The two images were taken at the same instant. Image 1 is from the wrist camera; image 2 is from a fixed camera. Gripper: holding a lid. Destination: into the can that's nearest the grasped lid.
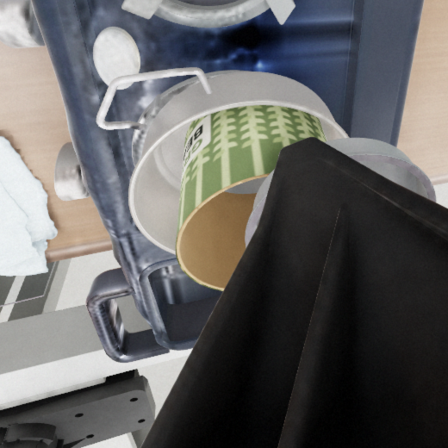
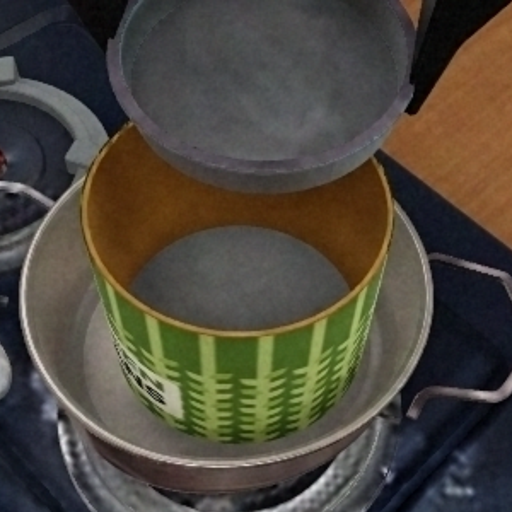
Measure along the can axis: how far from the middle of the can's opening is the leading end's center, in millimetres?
4 mm

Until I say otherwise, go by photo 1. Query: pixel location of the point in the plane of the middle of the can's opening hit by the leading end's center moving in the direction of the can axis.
(335, 192)

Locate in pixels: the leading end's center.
(338, 201)

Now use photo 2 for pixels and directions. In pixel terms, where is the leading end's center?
(265, 84)

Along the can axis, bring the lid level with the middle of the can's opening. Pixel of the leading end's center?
(264, 98)

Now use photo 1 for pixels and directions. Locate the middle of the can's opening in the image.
(268, 236)

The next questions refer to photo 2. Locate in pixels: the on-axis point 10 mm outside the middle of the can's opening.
(239, 168)

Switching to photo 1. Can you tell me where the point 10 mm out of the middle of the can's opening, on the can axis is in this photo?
(272, 262)

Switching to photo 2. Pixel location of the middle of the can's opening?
(239, 201)

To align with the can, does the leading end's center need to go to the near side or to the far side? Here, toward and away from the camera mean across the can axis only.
near side

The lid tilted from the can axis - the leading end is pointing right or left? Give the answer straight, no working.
right

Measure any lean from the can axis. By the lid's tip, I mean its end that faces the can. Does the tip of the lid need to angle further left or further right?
Further left

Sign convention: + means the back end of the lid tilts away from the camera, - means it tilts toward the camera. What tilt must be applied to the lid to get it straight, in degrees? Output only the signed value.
+3

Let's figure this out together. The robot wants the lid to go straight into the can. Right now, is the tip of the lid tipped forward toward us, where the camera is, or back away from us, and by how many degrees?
Back away from us, 3 degrees.
